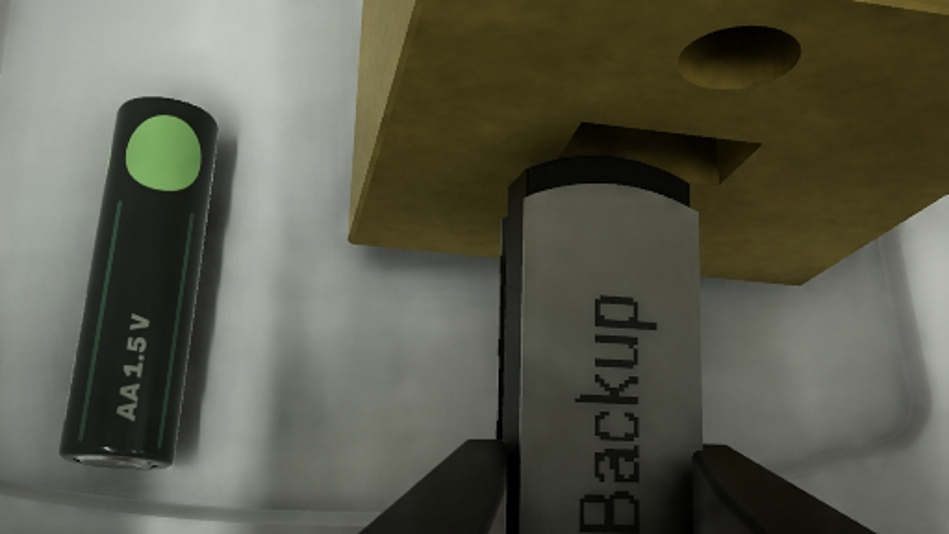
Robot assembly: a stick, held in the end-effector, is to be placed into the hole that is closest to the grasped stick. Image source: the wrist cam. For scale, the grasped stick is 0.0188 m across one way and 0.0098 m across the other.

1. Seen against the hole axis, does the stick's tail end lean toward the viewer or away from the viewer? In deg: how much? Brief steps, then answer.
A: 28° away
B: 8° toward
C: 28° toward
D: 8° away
If it were straight, the stick would be seen about 65° from end-on
It's seen about 73° from end-on
Its tail end leans 73 - 65 = 8° away from the viewer, so its leading end points toward the viewer
So: D
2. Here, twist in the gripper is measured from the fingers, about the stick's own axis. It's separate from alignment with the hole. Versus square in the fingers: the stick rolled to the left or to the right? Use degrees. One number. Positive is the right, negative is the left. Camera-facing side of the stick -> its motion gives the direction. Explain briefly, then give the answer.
Across its leading end, its midline runs from (531, 159) to (661, 172)
Square in the fingers, that would run from (529, 164) to (666, 167)
So it's rolled about 15° to the right
So: 15
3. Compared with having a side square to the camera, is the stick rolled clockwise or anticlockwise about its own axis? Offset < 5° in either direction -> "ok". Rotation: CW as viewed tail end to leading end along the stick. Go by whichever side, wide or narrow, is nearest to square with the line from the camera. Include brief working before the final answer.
Across its leading end, its midline runs from (531, 159) to (661, 172)
Square to the camera, that would run from (529, 166) to (667, 165)
So it's rolled about 20° clockwise
So: clockwise
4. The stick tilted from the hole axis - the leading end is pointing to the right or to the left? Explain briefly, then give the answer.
Leading end at (597, 165)
30 mm back along its center line: (597, 449)
If it were straight, that would be at (604, 444)
The difference has a component of 8.7 px to the left
At about 10.1 px/mm, that's 8.7 / 10.1 = 0.9 mm
Its tail end leans asin(0.9 / 30) = 2° that way, so its leading end points to the right
So: right
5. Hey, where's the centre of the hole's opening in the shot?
(654, 155)
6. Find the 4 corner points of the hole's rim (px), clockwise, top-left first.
(581, 121), (763, 143), (719, 185), (551, 166)
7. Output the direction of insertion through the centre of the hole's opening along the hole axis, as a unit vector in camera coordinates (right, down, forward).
[0.02, -0.94, 0.34]
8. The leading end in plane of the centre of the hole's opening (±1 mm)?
yes
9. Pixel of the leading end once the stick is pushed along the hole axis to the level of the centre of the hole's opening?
(597, 157)
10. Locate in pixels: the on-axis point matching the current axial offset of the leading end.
(655, 163)
